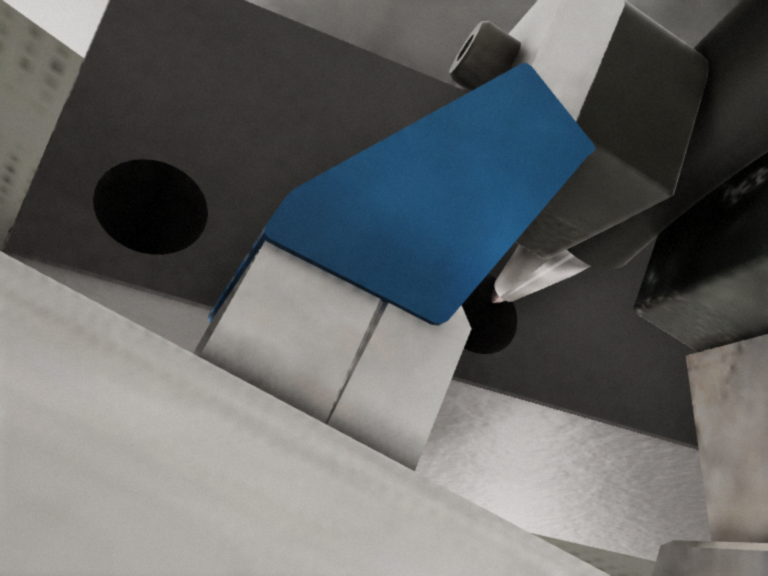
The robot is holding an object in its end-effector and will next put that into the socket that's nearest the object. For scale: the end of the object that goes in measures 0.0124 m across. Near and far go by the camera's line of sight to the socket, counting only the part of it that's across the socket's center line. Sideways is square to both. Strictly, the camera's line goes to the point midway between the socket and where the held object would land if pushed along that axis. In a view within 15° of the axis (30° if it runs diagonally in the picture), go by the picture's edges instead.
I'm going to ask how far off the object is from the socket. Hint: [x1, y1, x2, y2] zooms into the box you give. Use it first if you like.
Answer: [360, 220, 590, 450]
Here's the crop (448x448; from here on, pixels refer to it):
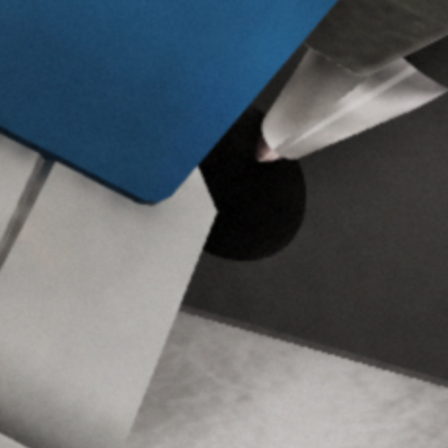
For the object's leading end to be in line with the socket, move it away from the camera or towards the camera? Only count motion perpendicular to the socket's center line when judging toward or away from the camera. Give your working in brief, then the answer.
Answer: Leading end at [259, 156], socket at [224, 172]
Gap along the axis ≈ 7.2 mm
Pushed straight in, it lands at [206, 201]
Its miss has a component of 32.2 px towards the camera
Scale that way ≈ 11.02 px/mm
Offset = 32.2 / 11.02 = 2.9 mm
Final answer: Away
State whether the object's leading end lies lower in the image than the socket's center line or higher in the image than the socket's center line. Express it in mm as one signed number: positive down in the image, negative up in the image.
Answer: 0.7
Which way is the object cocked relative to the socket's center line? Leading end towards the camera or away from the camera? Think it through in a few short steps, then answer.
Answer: If it were straight, the object would be seen about 42° from end-on
It's seen about 45° from end-on
Its tail end leans 45 - 42 = 3° away from the camera, so its leading end points towards the camera
Final answer: Towards
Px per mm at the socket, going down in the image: 14.3
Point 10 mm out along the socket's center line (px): [299, 107]
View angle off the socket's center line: 40°
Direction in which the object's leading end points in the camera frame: [-0.44, 0.47, 0.77]
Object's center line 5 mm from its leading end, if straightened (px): [299, 122]
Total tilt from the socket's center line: 3°
